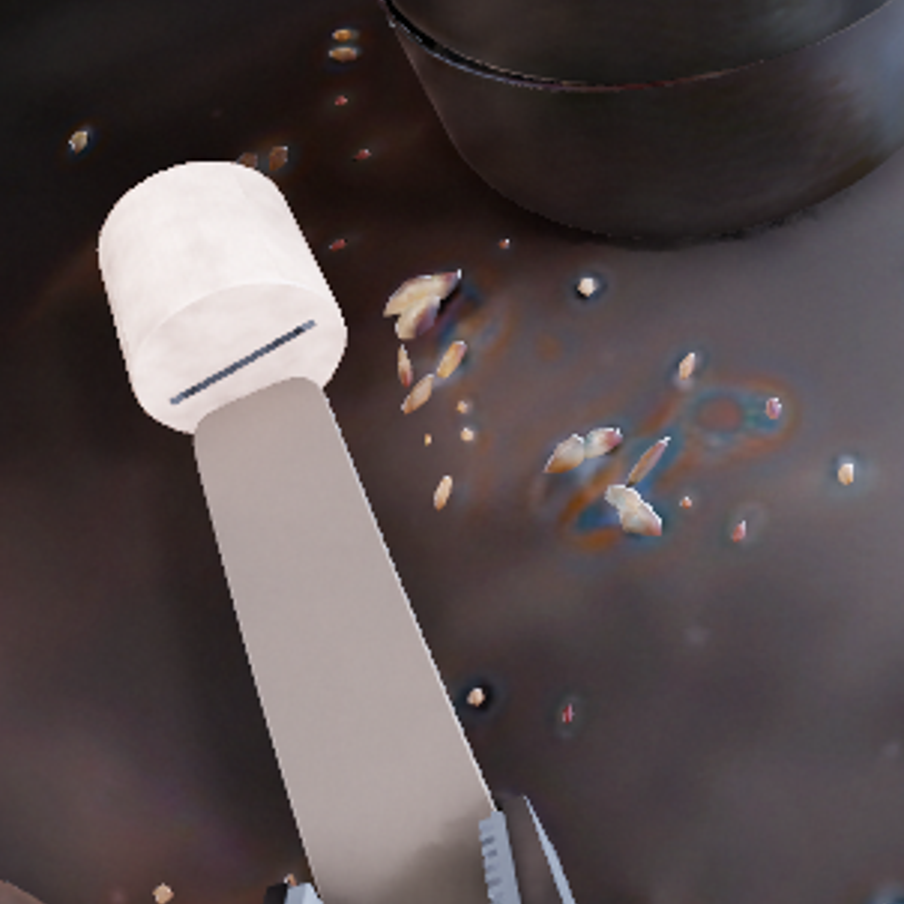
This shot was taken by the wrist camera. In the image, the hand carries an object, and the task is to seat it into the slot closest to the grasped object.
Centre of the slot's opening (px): x=241, y=363
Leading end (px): x=250, y=394
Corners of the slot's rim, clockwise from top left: x=179, y=394, x=300, y=326, x=304, y=331, x=184, y=399
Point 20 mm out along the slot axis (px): x=269, y=435
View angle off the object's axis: 51°
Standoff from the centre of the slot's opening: 9 mm
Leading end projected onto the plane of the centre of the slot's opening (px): x=238, y=363
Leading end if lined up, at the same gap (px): x=253, y=394

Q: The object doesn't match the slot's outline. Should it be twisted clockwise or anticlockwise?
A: anticlockwise

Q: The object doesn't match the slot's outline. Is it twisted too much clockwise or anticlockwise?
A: clockwise
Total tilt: 3°
